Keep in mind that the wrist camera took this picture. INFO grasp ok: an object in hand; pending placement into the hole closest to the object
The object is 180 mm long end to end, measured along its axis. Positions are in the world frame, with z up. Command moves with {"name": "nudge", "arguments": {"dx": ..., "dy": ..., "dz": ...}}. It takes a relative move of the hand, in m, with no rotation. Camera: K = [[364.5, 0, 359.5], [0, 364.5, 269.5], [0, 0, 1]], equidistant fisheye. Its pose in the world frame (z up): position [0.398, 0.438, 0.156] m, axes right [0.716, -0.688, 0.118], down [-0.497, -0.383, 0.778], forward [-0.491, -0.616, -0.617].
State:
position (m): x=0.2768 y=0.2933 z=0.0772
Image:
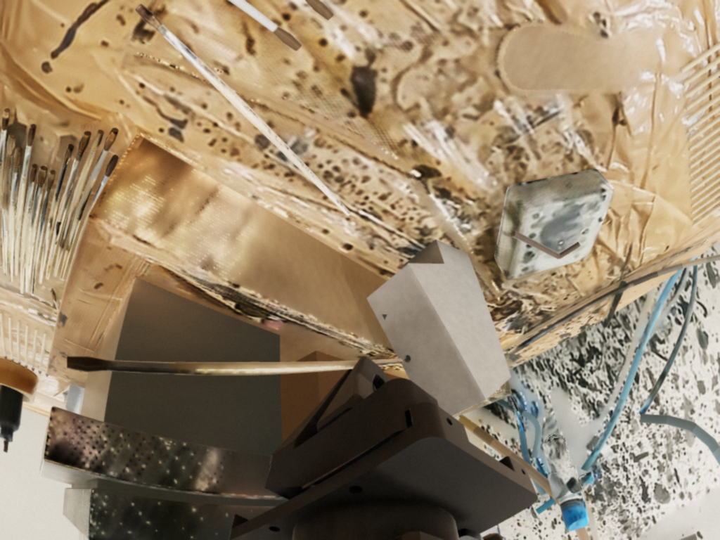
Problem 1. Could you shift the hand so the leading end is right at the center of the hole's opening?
{"name": "nudge", "arguments": {"dx": 0.0003, "dy": -0.0066, "dz": -0.0032}}
